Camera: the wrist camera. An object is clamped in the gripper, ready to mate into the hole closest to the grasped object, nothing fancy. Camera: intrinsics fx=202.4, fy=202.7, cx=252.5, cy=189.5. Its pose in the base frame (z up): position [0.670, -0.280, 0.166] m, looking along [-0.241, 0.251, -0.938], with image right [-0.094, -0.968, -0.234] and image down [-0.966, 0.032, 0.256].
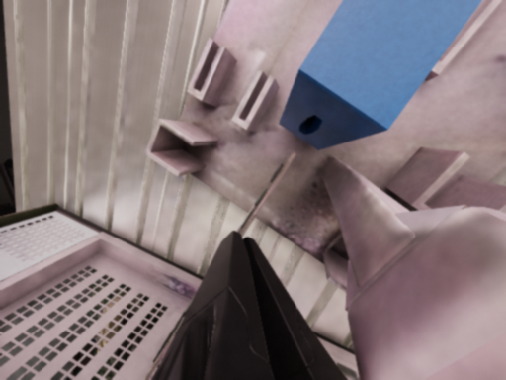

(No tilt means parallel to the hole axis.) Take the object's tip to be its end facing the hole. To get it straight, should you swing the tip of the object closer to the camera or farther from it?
closer
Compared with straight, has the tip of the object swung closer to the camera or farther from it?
farther
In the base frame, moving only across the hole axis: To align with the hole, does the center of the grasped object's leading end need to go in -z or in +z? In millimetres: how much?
0.2 mm +z
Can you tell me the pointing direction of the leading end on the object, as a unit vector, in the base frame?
[0.77, -0.57, -0.28]
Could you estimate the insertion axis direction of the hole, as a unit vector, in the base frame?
[0.78, -0.59, -0.23]
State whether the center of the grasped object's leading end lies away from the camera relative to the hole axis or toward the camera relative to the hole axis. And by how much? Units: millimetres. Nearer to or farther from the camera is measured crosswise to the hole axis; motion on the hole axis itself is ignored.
0.2 mm away
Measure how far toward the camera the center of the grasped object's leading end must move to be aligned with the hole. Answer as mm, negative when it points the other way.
0.2
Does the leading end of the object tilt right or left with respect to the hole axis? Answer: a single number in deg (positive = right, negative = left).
-1
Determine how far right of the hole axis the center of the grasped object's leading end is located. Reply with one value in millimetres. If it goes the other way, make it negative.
0.3
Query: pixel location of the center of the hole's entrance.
(308, 126)
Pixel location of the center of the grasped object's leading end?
(289, 156)
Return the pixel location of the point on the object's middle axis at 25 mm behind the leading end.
(262, 197)
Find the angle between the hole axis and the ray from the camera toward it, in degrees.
74
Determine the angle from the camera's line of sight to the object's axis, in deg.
81
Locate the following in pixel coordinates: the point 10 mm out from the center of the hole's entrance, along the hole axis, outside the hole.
(297, 143)
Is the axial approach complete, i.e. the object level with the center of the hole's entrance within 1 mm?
no
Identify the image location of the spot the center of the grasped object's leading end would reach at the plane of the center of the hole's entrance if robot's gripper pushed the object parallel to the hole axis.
(309, 126)
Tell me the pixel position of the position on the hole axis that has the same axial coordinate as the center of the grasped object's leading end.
(288, 156)
